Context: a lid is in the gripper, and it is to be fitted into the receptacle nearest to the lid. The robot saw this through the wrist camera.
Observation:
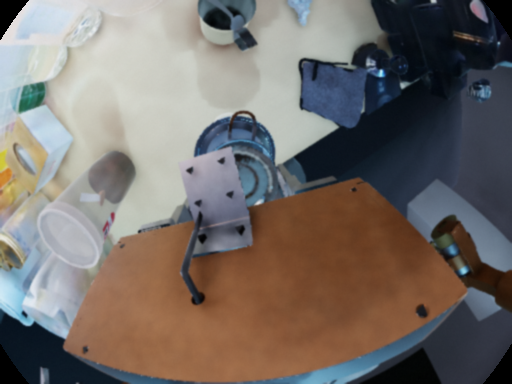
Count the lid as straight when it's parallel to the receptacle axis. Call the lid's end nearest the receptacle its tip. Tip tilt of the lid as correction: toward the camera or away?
As correction, the tip should be tilted 3.7° toward the camera.
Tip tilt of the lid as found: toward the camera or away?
As found, the tip is tilted 3.7° away from the camera.
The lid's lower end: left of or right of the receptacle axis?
Left
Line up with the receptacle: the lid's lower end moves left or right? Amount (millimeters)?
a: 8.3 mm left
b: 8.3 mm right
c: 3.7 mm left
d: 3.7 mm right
d
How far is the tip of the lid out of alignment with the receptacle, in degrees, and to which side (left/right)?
5.9 degrees, right
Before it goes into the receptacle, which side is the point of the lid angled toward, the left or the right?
It's angled toward the right.
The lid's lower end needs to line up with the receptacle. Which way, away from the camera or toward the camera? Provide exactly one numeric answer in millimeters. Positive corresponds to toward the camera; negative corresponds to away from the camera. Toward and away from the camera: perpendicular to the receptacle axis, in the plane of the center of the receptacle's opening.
3.0
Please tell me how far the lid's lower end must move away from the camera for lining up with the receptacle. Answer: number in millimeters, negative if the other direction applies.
-3.0
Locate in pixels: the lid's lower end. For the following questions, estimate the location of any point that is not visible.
(237, 181)
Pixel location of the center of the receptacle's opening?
(240, 174)
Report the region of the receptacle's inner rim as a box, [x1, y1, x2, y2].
[206, 141, 272, 202]
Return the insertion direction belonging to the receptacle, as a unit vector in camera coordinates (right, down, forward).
[-0.18, -0.52, 0.83]
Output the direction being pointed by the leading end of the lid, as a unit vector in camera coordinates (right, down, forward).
[-0.07, -0.49, 0.87]
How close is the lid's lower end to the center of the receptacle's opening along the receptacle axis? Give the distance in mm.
7.8 mm
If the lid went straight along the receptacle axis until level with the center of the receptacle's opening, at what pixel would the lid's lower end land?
(236, 177)
